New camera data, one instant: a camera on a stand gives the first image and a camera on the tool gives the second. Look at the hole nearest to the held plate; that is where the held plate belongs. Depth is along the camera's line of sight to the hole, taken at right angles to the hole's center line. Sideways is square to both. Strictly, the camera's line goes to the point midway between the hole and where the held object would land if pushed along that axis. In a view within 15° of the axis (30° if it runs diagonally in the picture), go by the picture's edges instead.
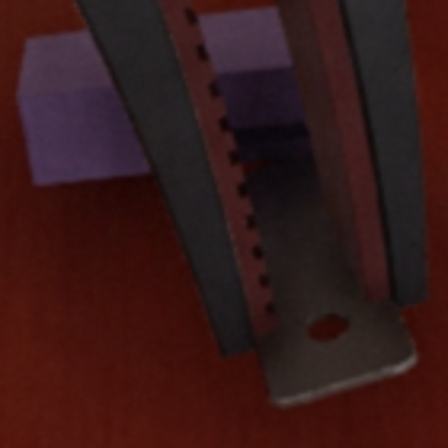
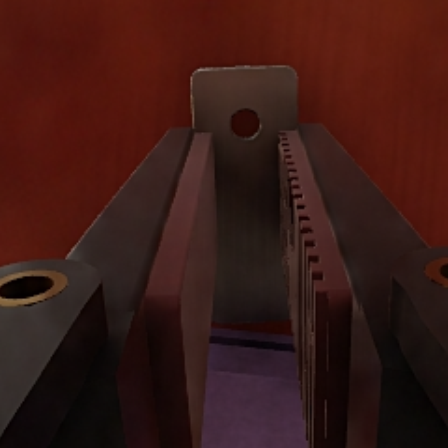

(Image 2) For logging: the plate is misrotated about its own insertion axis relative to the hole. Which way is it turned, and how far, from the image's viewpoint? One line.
counterclockwise 12 degrees

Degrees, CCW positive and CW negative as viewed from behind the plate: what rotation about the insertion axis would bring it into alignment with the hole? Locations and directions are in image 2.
-12°

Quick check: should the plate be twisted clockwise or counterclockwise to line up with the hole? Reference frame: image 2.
clockwise

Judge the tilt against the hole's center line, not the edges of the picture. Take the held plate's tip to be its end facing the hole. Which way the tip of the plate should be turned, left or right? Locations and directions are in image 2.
It should be turned to the left.

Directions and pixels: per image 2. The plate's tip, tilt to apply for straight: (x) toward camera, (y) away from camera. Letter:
y

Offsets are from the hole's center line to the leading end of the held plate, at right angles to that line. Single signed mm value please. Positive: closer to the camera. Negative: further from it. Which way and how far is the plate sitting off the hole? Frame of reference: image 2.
-5.1

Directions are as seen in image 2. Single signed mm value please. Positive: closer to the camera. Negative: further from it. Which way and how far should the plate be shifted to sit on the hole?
5.1

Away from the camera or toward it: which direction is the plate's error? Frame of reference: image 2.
Away from the camera.
